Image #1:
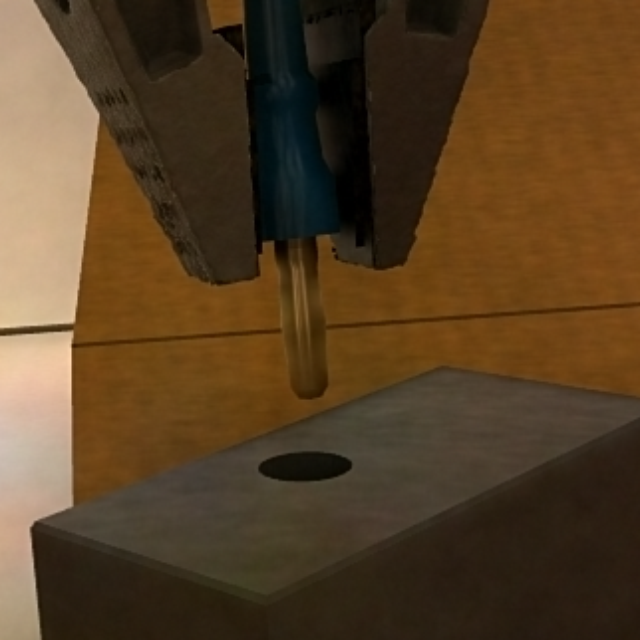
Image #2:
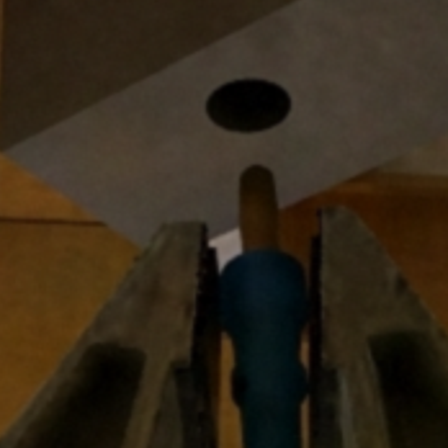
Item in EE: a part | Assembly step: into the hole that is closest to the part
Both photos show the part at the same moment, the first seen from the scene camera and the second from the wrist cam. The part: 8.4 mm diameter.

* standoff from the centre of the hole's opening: 7 mm
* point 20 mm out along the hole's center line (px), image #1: (296, 262)
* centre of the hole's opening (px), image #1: (305, 466)
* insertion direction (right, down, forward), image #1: [0.09, 0.95, 0.29]
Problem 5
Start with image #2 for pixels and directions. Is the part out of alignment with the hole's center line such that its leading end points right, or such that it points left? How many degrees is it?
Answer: 0°
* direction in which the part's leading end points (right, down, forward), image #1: [0.12, 0.99, 0.12]
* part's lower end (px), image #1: (310, 399)
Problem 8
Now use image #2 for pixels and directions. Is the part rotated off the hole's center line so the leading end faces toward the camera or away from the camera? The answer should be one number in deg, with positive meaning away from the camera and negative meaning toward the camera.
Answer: 10
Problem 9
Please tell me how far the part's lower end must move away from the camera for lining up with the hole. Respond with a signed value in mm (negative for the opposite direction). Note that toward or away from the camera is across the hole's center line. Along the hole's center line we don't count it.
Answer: -2
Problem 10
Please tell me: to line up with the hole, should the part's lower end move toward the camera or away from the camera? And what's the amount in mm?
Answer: toward, 2 mm
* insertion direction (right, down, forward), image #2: [-0.08, -0.83, 0.55]
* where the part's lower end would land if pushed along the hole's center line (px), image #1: (313, 471)
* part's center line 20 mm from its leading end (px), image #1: (289, 186)
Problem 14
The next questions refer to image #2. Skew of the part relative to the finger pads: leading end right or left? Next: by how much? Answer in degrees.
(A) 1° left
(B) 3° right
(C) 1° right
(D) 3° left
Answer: D
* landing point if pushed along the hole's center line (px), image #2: (252, 116)
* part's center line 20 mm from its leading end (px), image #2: (264, 316)
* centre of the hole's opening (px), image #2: (248, 106)
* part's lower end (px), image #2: (256, 170)
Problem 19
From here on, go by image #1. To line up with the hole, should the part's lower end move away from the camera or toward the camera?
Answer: away
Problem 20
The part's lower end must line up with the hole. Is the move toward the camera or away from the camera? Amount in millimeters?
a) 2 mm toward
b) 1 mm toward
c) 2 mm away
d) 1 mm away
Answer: c
